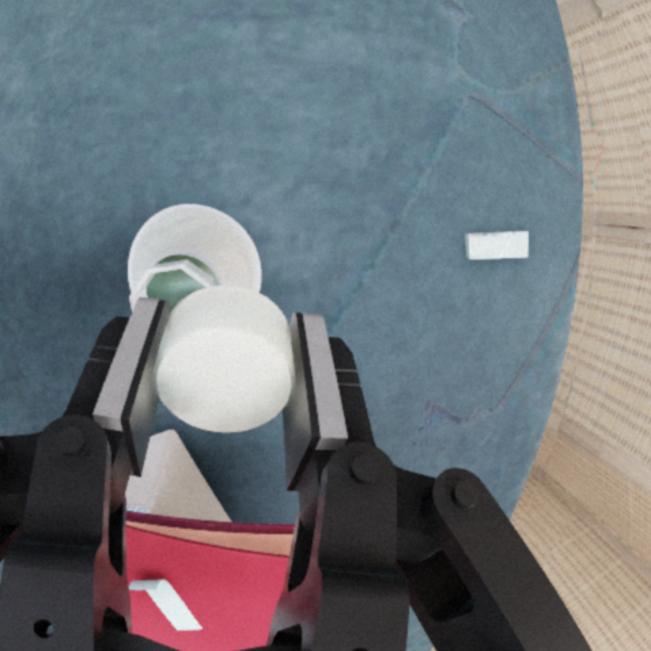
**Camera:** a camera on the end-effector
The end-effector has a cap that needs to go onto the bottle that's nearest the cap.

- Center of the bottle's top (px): (171, 307)
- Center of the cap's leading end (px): (226, 342)
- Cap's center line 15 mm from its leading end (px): (224, 382)
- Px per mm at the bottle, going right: 3.4
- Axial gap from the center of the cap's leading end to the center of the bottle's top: 18 mm
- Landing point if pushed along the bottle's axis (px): (227, 323)
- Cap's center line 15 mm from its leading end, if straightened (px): (225, 363)

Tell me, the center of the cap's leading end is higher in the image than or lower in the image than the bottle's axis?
Lower

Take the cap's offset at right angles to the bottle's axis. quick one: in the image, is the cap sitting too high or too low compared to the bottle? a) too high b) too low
b

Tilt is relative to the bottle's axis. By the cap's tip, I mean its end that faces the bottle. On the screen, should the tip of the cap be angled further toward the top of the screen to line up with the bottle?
No

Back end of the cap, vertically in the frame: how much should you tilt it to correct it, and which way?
18°, up
